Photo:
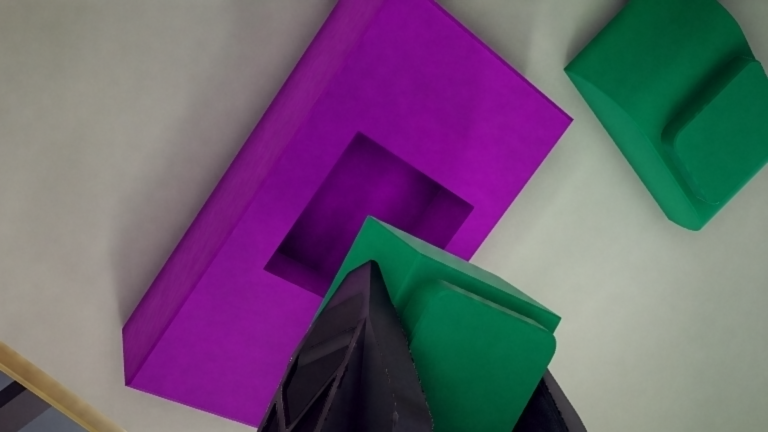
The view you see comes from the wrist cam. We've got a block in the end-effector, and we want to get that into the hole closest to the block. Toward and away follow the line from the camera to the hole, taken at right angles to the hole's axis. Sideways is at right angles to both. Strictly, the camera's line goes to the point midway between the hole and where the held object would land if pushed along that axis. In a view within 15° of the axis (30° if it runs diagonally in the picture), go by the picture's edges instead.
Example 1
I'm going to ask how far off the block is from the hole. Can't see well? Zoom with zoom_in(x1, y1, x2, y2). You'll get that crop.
zoom_in(140, 0, 570, 430)
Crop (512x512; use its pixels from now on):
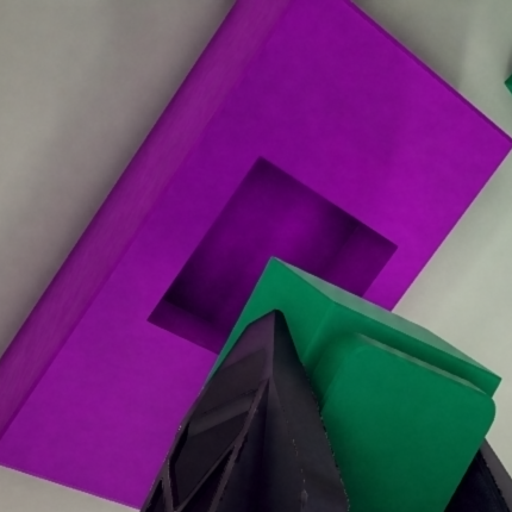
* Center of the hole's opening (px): (278, 282)
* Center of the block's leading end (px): (305, 385)
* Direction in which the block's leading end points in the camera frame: [-0.41, -0.29, 0.86]
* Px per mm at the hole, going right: 6.0
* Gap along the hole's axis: 1.92 cm
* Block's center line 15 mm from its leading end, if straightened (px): (347, 445)
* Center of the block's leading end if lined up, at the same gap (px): (322, 338)
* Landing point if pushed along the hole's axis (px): (263, 324)
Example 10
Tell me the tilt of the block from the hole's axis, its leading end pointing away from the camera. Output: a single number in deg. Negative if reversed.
3.8
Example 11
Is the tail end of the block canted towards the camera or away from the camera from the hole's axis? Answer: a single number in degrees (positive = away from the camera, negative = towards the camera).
-3.8
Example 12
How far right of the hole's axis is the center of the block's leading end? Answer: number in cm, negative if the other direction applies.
-0.62
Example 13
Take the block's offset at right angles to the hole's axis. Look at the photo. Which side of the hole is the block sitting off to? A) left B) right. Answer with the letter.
A
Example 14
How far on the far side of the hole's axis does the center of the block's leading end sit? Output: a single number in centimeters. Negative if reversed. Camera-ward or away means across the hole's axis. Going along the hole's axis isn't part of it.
0.52
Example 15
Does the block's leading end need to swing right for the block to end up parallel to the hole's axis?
Yes
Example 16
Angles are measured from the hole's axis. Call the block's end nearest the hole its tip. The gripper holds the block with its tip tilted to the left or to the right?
The tip is tilted to the left.
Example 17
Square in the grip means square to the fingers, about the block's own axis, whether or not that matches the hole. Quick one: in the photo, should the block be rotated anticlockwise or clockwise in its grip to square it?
It should be rotated clockwise in its grip.
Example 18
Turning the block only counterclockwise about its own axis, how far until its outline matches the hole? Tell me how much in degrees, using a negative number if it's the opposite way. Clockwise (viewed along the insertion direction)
-4.3
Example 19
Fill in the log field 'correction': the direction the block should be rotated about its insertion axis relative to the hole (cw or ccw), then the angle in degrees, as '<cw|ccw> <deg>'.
cw 4.3
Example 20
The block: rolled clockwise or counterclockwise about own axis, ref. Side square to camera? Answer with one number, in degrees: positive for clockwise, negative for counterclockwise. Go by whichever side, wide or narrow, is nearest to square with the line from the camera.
-19.6
